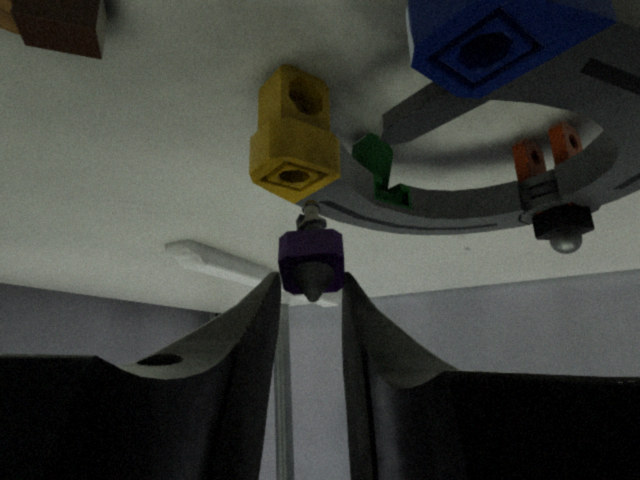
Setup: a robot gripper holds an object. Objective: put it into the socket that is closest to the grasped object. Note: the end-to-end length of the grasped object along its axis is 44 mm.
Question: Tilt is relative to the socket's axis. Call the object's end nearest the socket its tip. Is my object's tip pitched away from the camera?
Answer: Yes.
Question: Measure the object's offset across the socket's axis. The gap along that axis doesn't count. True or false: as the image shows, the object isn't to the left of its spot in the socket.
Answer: True
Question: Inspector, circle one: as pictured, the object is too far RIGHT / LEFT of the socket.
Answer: Right
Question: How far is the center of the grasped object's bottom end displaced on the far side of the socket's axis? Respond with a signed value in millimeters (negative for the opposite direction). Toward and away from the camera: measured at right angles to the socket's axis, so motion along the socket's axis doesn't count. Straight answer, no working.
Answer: -0.6
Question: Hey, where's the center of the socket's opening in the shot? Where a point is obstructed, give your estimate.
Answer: (294, 177)
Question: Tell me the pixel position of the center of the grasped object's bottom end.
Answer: (311, 204)
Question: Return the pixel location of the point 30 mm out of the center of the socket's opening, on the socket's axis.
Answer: (294, 251)
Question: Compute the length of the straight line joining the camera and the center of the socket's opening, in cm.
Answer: 16.6 cm
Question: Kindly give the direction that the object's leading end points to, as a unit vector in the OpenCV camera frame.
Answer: [-0.03, -0.74, 0.67]
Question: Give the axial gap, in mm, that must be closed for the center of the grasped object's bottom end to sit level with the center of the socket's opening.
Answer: 11.5 mm
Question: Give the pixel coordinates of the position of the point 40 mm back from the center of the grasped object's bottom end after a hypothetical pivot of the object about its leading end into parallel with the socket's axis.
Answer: (312, 309)
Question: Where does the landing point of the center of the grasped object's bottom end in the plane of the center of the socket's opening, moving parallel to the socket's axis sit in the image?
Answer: (310, 177)
